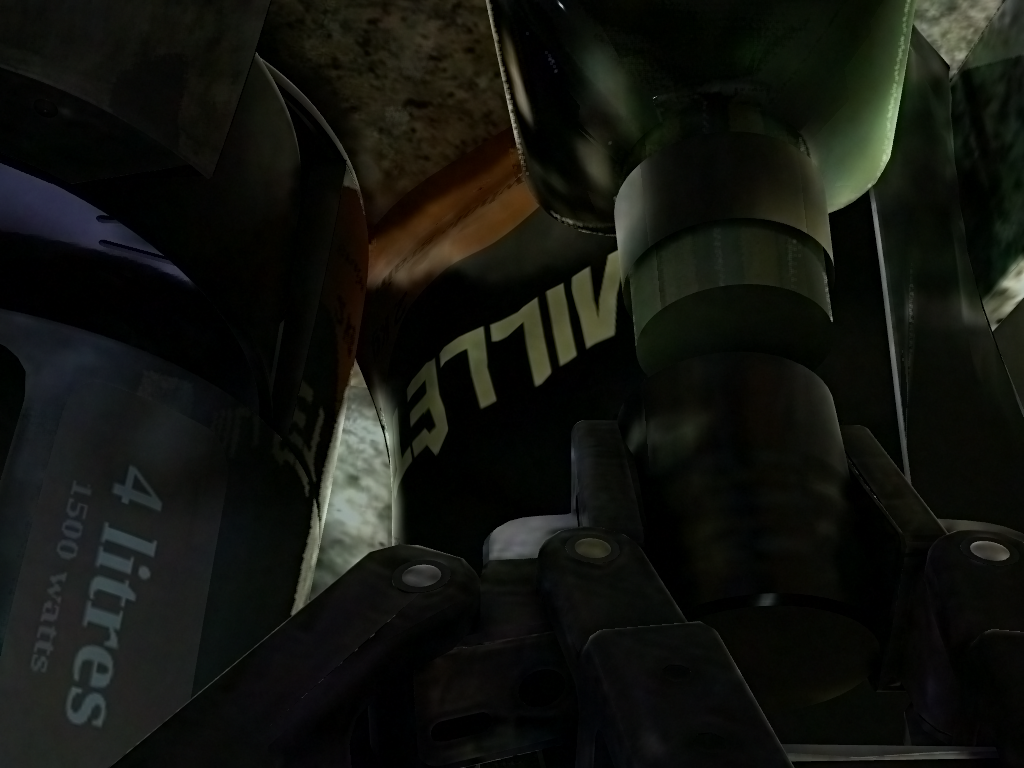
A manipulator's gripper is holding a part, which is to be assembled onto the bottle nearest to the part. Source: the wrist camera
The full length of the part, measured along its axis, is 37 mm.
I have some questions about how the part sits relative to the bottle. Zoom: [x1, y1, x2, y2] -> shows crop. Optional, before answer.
[414, 158, 1024, 768]
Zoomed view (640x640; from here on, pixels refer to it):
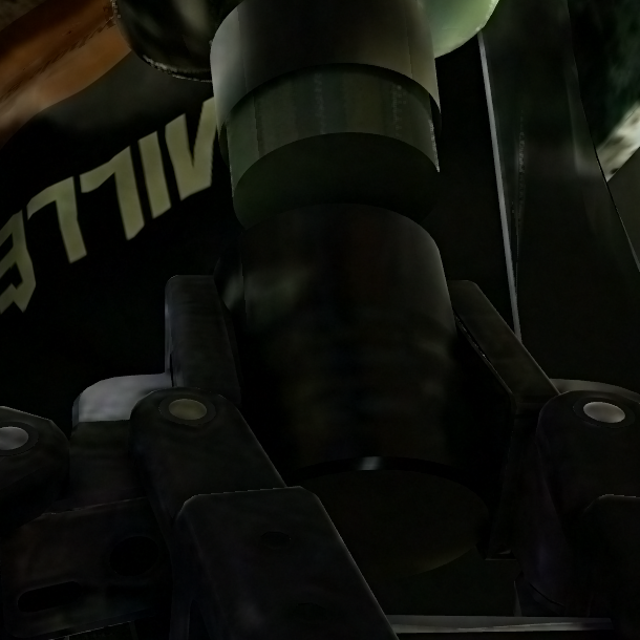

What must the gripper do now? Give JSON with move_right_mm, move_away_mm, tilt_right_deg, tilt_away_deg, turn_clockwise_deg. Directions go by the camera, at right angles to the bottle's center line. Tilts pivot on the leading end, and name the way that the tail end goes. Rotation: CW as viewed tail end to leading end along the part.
{"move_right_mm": 2.5, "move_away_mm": -8.1, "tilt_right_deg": -2, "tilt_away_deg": 5, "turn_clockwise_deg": 0}

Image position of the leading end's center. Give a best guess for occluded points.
[325, 278]

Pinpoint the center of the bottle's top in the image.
[335, 197]

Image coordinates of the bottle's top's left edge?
[232, 208]

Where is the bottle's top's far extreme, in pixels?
[341, 254]

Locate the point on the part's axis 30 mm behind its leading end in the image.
[353, 474]

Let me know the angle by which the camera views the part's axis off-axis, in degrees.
52 degrees

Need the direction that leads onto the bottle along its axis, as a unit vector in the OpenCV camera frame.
[0.02, -0.82, 0.57]

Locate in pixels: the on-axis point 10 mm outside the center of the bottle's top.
[342, 259]

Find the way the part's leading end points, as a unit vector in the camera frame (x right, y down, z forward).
[0.01, -0.76, 0.65]

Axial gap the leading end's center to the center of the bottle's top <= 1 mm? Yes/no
no

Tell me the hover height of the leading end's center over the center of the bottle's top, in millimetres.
7.5 mm

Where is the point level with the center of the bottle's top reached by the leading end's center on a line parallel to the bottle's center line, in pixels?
[321, 233]
